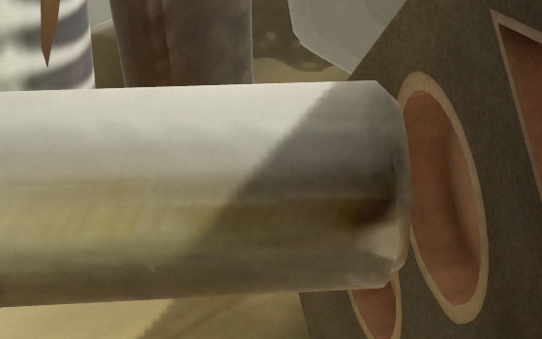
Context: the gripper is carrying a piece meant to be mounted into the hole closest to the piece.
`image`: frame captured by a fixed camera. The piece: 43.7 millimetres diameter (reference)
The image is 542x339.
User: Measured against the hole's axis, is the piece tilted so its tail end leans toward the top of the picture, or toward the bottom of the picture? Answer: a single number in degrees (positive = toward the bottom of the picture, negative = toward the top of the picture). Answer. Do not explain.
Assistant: -9

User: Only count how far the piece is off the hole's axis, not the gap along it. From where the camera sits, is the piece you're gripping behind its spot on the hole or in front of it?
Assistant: In front

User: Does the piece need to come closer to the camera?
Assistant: No.

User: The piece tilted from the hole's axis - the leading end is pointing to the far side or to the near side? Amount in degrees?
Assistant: near side, 7°

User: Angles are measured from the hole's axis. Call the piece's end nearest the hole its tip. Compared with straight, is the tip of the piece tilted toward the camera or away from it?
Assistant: The tip is tilted 7° toward the camera.

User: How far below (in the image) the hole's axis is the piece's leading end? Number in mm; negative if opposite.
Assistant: -5

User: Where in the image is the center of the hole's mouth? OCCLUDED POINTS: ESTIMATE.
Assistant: (437, 199)

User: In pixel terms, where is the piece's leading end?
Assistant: (396, 183)

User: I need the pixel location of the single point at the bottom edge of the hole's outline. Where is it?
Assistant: (460, 308)

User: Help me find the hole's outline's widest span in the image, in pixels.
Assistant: 219 px

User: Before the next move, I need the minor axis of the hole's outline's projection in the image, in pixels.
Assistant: 69 px

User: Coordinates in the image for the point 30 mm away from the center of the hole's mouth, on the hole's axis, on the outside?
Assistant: (306, 227)

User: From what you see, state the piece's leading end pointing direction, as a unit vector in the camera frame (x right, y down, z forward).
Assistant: [0.99, -0.04, 0.15]

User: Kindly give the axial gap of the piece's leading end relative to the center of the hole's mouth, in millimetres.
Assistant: 10 mm

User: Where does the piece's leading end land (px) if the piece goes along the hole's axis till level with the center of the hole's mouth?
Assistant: (439, 174)
